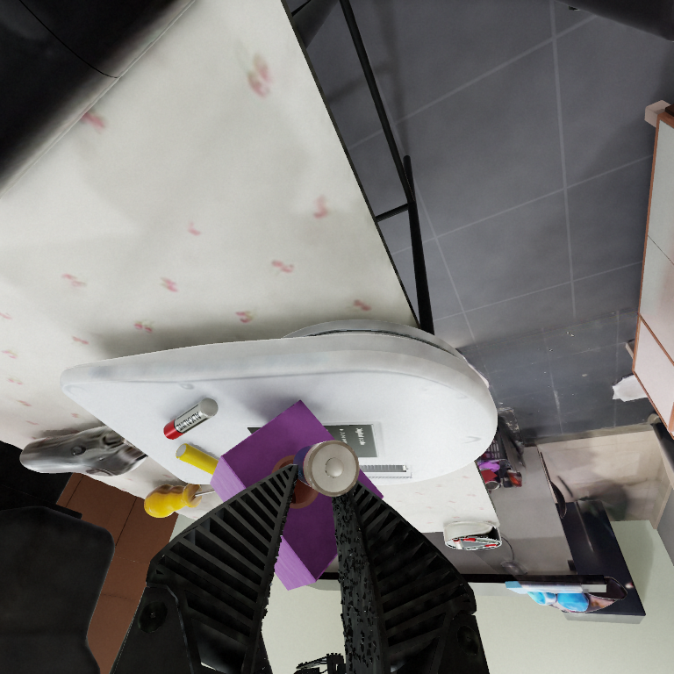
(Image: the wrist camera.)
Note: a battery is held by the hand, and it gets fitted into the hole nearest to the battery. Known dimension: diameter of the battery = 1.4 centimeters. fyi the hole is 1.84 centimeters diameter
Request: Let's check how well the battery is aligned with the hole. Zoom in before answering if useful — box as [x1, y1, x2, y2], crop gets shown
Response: [200, 370, 410, 580]
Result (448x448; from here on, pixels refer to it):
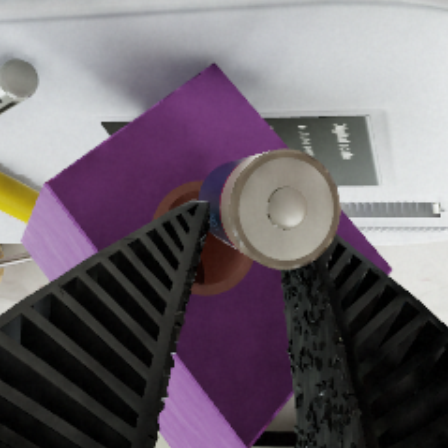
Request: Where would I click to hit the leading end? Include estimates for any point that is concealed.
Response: (236, 201)
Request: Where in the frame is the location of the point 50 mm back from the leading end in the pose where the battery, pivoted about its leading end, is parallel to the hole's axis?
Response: (355, 77)
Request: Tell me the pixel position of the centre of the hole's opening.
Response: (204, 235)
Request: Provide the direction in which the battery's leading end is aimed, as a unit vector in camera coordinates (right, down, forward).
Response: [-0.20, 0.32, 0.93]
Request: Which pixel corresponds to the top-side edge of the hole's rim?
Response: (208, 190)
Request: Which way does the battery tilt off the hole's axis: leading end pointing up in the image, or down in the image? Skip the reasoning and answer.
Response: up
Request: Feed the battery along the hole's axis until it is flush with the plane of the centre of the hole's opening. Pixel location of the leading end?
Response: (203, 234)
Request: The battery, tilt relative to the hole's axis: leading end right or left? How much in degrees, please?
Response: right, 9°
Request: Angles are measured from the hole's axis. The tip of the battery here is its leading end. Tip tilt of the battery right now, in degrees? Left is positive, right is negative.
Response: -9°
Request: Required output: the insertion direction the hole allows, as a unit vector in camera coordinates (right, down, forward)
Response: [-0.38, 0.59, 0.71]
